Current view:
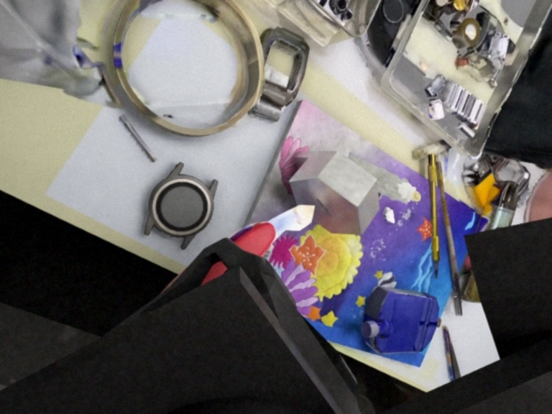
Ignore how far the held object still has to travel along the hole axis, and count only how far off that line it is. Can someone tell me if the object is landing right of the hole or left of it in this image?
It's landing left of it.
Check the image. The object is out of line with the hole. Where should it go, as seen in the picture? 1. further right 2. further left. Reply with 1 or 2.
1
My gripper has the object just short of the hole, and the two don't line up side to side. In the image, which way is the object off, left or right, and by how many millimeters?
Left, 5.6 mm
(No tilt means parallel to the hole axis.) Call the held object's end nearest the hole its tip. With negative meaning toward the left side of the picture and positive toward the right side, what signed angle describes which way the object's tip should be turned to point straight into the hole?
-13°
